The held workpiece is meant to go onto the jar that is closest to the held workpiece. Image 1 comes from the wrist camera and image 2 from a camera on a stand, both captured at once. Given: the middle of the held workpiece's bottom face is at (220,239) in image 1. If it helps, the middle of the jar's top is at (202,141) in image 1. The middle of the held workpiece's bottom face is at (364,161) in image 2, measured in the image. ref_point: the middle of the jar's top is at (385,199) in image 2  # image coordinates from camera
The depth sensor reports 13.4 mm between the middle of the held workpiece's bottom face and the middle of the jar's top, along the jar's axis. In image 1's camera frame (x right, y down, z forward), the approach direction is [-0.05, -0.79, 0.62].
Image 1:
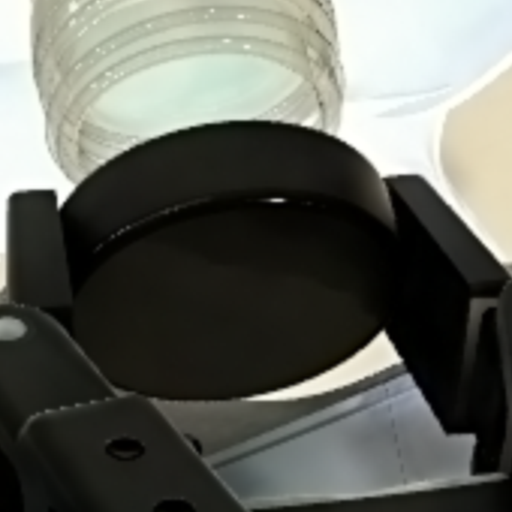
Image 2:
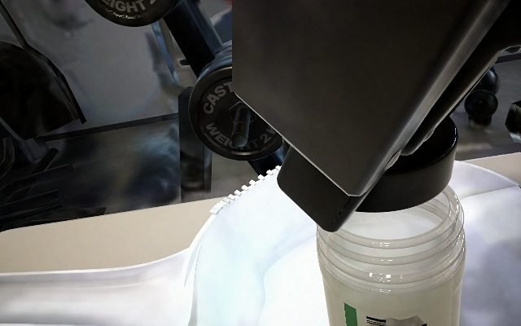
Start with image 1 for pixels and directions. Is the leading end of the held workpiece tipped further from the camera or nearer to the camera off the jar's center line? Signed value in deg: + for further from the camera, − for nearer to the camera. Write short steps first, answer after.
Leading end at (220,239)
10 mm back along its center line: (230,295)
If it were straight, that would be at (231,299)
The difference has a component of 3.5 px nearer to the camera
At about 3.44 px/mm, that's 3.5 / 3.44 = 1.0 mm
Its back end leans asin(1.0 / 10) = 6° that way, so its leading end points further from the camera
Answer: 6
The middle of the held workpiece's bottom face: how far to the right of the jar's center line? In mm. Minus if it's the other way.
0.2
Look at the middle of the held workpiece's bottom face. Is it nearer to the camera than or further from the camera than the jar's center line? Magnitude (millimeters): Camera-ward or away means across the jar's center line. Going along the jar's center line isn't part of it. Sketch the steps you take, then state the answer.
Image 1: leading end at (220,239), jar at (202,141)
Image 2: leading end at (364,161), jar at (385,199)
Let g be the gap along the axis, d the offset away from image 1's camera, and s the offset to the right in image 1
s ≈ 0.2 mm
In image 1 it looks 14.4 mm out along the axis: 0.8 g + 0.59 d = 14.4
In image 2 it looks -5.9 mm across the axis (right is positive): -0.96 d - 0.29 s = -5.9
Solving: g = 13.5 mm, d = 6.1 mm
Answer: further, 6.1 mm
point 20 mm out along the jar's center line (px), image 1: (222,257)
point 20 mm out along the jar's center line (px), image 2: (383,144)
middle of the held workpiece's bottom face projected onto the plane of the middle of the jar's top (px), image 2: (366,196)
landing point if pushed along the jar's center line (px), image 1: (207,165)
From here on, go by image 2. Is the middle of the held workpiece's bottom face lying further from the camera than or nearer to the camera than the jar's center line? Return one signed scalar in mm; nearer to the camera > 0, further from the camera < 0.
-1.8
